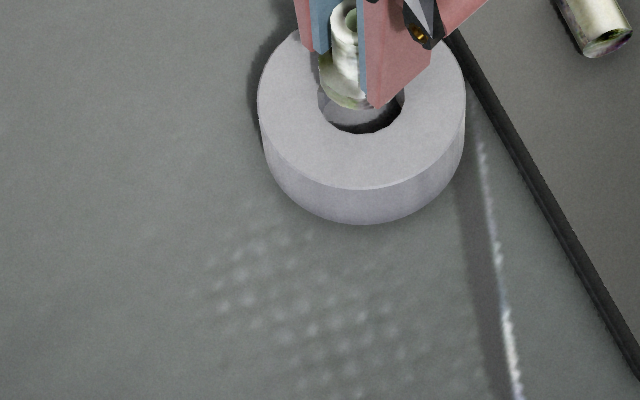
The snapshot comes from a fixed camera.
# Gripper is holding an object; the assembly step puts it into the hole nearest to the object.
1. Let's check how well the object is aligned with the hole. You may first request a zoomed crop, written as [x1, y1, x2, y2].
[270, 0, 440, 170]
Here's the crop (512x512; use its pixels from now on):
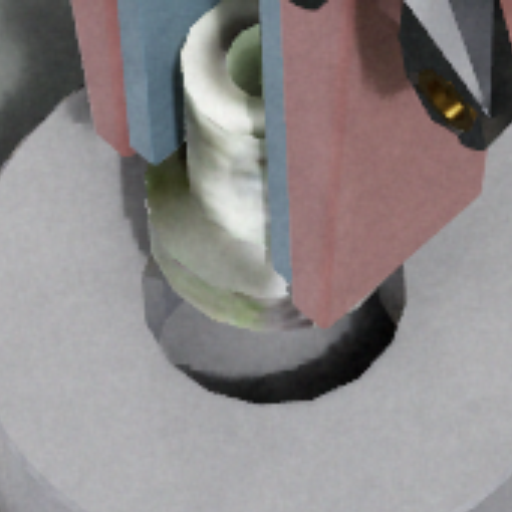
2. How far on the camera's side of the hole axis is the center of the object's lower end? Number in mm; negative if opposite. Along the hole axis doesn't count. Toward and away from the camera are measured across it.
-2.1
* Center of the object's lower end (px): (276, 220)
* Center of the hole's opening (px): (274, 287)
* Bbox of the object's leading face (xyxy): [148, 111, 404, 331]
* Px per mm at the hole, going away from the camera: 9.2
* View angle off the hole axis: 30°
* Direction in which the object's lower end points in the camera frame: [0.04, 0.45, 0.89]
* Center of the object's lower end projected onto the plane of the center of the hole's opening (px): (279, 268)
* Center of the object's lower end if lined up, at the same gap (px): (271, 239)
